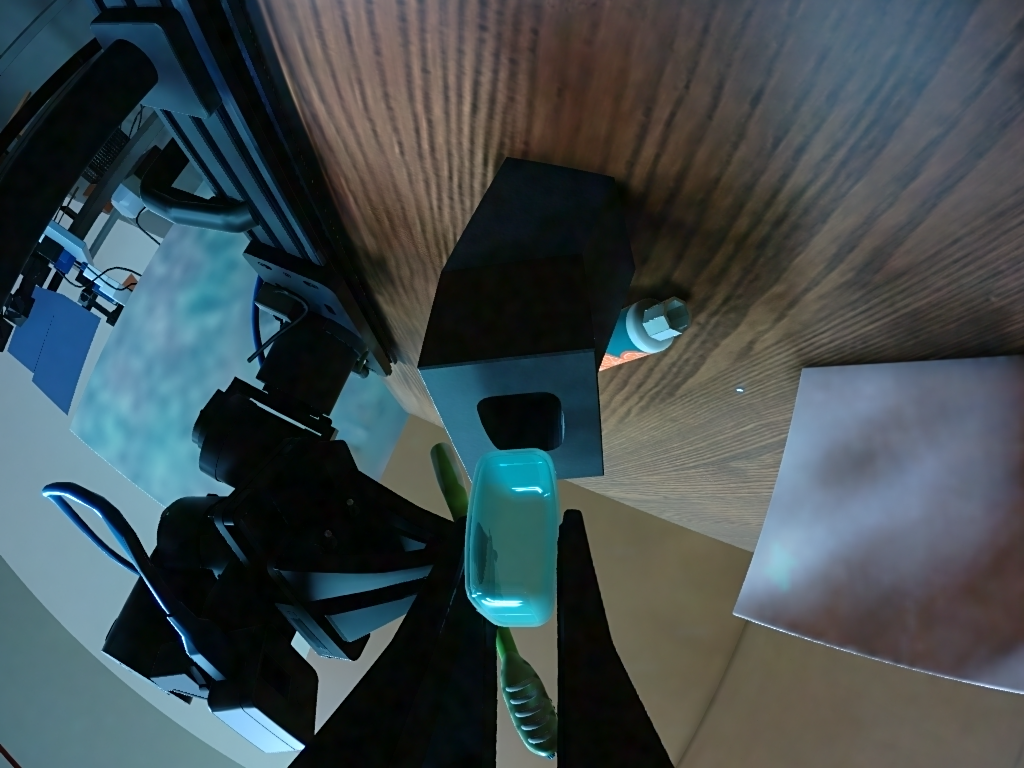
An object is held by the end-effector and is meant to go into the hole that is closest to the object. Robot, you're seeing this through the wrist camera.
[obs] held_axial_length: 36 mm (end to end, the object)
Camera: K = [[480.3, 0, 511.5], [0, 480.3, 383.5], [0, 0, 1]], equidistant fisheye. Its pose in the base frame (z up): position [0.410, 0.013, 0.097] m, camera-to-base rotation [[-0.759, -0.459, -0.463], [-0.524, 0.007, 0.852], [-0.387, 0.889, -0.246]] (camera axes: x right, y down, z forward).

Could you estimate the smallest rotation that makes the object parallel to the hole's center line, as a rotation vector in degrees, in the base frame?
[0, -1, -1]
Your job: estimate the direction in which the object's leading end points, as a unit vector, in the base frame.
[-0.02, 0.55, -0.83]
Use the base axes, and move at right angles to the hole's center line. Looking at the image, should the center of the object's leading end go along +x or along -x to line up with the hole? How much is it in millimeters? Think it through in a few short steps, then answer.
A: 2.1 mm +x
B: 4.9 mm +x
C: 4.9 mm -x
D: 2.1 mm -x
Move right ≈ 0.4 mm, along [-0.76, -0.54, -0.36]
Move farther from the camera ≈ -3.7 mm, along [-0.65, 0.63, 0.42]
x: 0.4 × -0.76 + -3.7 × -0.65 = 2.1 mm
Answer: A
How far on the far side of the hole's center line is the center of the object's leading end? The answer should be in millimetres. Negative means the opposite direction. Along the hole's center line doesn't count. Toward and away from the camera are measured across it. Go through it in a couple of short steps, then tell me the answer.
Leading end at (520, 470), hole at (523, 425)
Gap along the axis ≈ 10.5 mm
Pushed straight in, it lands at (521, 434)
Its miss has a component of 9.0 px farther from the camera
Scale that way ≈ 2.43 px/mm
Offset = 9.0 / 2.43 = 3.7 mm
Answer: 3.7
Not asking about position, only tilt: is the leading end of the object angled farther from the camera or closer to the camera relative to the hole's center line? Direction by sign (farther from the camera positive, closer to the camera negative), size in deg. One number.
1
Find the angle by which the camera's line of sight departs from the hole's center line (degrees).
53°
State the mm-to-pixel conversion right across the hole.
4.1
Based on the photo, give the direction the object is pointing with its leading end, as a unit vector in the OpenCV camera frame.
[0.05, -0.72, 0.69]
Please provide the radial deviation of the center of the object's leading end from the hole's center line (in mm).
3.7 mm
